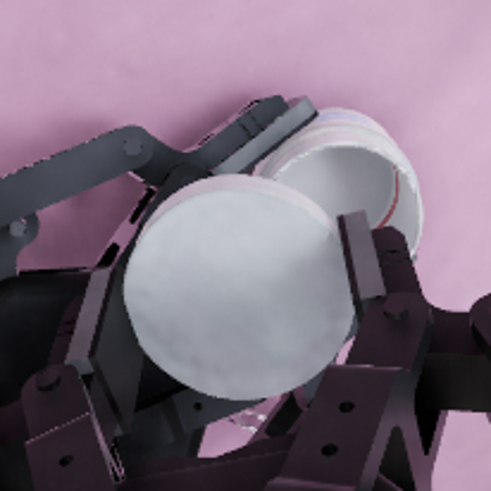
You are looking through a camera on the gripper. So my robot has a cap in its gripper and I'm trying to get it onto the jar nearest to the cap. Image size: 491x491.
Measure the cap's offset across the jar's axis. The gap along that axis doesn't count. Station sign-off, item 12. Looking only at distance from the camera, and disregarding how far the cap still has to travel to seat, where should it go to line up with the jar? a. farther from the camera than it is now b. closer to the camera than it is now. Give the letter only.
b
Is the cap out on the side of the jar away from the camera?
Yes
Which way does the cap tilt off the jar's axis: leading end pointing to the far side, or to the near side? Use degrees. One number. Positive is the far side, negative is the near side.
-3
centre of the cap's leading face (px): x=240, y=277
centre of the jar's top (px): x=338, y=222
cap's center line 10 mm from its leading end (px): x=237, y=294
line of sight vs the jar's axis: 17 degrees
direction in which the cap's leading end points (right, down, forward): [0.09, -0.35, 0.93]
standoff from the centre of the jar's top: 26.6 mm
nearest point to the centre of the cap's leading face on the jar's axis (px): x=348, y=253
